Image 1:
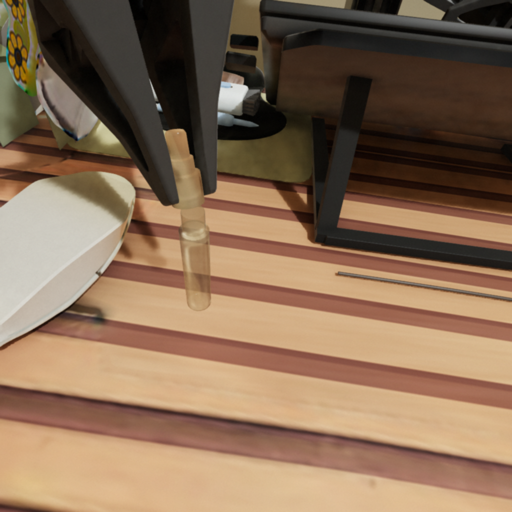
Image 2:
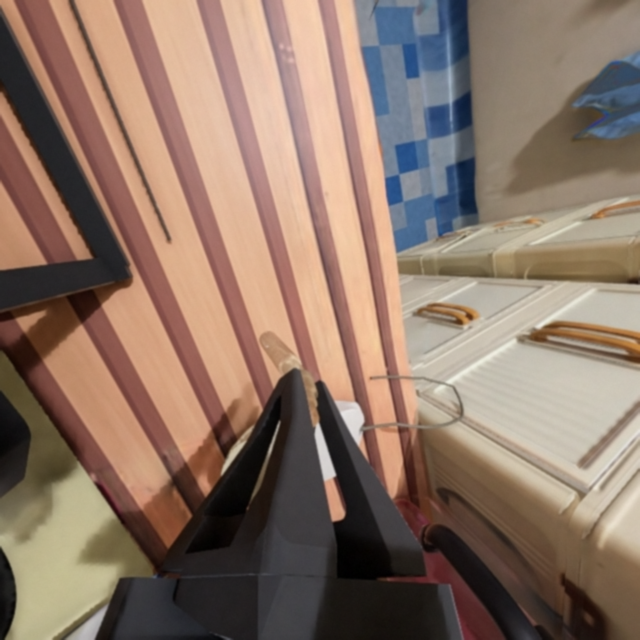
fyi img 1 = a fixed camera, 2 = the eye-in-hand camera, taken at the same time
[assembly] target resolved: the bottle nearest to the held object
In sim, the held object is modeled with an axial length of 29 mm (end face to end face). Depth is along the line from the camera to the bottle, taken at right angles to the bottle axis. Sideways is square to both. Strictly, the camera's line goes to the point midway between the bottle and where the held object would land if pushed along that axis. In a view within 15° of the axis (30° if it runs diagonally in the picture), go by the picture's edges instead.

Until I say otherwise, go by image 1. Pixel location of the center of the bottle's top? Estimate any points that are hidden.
(192, 211)

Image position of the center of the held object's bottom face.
(188, 202)

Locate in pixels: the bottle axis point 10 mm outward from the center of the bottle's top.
(191, 192)

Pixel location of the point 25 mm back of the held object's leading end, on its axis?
(177, 141)

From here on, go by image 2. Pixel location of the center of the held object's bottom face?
(299, 380)

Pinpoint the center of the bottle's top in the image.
(296, 374)

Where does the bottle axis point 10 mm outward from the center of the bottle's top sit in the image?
(302, 381)

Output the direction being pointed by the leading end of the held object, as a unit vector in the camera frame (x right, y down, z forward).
[-0.24, -0.43, 0.87]

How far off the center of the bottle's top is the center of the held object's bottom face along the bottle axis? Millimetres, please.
4.5 mm

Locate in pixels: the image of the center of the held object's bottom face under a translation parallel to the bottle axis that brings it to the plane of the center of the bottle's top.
(296, 376)

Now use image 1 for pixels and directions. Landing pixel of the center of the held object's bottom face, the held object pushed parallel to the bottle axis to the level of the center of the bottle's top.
(188, 210)

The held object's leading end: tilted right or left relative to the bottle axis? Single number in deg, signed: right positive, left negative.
6

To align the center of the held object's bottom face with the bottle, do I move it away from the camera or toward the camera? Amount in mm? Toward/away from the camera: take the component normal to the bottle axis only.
toward, 0.6 mm

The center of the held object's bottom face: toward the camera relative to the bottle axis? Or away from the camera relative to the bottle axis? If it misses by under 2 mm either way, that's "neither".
neither

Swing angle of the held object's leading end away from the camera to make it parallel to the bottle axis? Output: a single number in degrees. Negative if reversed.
15

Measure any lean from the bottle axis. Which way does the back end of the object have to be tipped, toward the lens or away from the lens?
Toward the lens

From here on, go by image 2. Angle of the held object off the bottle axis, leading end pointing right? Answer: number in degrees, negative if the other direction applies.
15

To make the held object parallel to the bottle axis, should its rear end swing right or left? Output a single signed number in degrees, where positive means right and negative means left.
15
